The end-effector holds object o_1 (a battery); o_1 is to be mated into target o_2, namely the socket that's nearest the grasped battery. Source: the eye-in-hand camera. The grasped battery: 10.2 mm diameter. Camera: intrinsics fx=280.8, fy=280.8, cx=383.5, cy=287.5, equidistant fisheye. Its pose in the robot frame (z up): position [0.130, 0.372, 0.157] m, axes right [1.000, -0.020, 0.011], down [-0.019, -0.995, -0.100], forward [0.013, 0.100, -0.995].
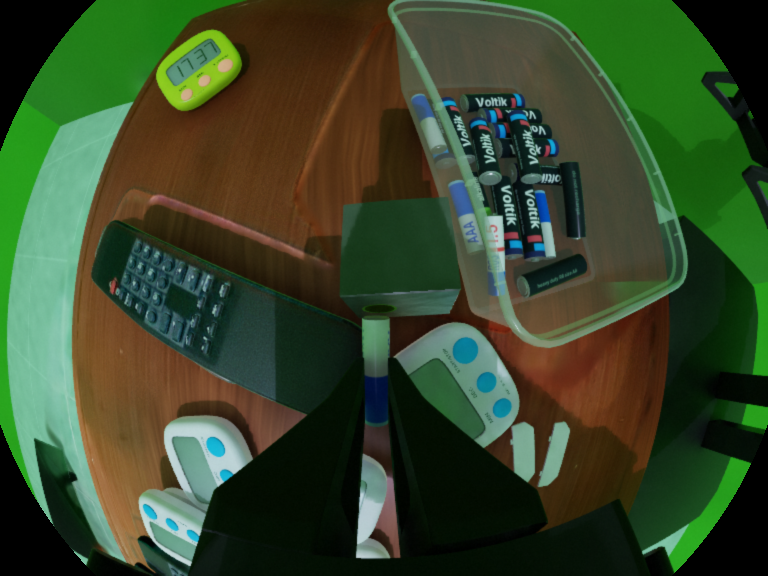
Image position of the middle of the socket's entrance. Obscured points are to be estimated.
[379, 308]

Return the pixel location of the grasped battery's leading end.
[375, 316]

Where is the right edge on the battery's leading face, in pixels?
[389, 316]

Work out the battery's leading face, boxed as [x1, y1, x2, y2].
[362, 315, 389, 318]

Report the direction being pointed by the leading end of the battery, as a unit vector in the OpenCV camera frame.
[0.00, -1.00, -0.04]

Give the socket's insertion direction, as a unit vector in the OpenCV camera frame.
[-0.02, -0.95, 0.32]

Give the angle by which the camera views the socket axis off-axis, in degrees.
75.5°

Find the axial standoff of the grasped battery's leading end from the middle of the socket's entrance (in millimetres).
3.6 mm

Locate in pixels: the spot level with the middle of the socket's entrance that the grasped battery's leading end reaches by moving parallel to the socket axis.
[375, 307]

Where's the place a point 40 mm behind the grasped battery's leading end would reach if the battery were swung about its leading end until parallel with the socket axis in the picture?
[377, 424]

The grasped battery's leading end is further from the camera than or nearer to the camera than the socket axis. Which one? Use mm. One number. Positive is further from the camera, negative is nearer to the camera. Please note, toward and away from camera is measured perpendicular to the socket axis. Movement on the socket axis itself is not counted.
-1.9

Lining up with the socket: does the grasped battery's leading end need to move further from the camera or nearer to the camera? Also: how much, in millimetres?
further, 1.9 mm

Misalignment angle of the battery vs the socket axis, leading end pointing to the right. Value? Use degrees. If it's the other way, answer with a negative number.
0.6

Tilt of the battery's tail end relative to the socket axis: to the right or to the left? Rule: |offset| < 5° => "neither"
neither

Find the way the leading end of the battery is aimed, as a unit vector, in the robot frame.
[0.01, 0.99, 0.14]

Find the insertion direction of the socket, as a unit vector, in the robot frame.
[0.00, 0.97, -0.23]

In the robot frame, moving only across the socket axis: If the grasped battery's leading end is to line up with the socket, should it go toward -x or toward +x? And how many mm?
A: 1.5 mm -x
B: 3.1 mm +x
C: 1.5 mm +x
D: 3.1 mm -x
C

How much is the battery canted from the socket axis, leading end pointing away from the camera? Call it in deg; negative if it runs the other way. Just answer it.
-21.3

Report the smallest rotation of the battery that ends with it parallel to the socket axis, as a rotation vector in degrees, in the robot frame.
[-21, 0, 1]
